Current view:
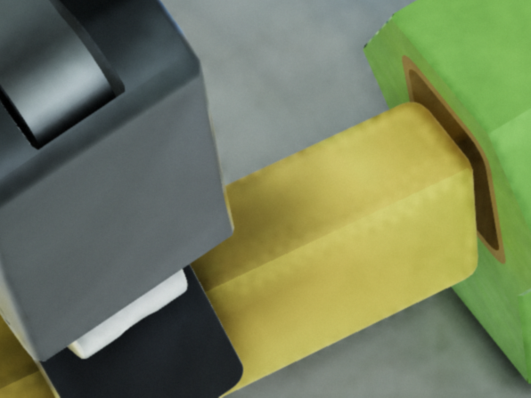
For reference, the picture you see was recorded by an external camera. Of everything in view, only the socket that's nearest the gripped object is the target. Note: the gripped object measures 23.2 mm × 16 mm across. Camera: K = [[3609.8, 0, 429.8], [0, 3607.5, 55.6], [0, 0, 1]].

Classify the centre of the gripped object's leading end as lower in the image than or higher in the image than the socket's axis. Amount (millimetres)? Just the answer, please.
2.4 mm lower
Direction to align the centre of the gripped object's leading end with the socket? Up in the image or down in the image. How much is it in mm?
2.4 mm up
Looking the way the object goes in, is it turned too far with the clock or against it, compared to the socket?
Against it
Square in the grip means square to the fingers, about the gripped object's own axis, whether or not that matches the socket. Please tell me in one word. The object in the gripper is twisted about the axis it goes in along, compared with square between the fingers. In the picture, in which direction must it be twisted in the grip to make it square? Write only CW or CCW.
CCW
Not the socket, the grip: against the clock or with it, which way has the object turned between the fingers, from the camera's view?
with
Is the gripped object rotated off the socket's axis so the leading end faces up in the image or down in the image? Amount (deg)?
6 degrees down
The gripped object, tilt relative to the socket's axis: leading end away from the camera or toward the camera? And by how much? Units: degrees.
5 degrees away
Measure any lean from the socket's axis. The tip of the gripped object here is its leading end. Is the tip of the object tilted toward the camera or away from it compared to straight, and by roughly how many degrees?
Away from the camera, 5°
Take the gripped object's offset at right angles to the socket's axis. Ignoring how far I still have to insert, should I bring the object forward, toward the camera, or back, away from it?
I should bring it forward.
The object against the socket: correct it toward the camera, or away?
toward the camera
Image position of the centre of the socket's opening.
(454, 160)
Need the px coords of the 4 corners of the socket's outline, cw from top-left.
(406, 60), (483, 153), (501, 259), (426, 168)
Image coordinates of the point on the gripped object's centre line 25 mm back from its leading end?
(287, 261)
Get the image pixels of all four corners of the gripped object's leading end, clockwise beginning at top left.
(420, 90), (479, 162), (485, 273), (428, 202)
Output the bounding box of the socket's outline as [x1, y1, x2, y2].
[406, 60, 501, 259]
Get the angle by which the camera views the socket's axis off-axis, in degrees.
76
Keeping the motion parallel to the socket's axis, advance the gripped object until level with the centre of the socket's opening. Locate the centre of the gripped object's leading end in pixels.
(460, 178)
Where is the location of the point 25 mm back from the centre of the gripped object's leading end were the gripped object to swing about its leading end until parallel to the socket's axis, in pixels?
(293, 279)
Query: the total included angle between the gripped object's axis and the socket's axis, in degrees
7
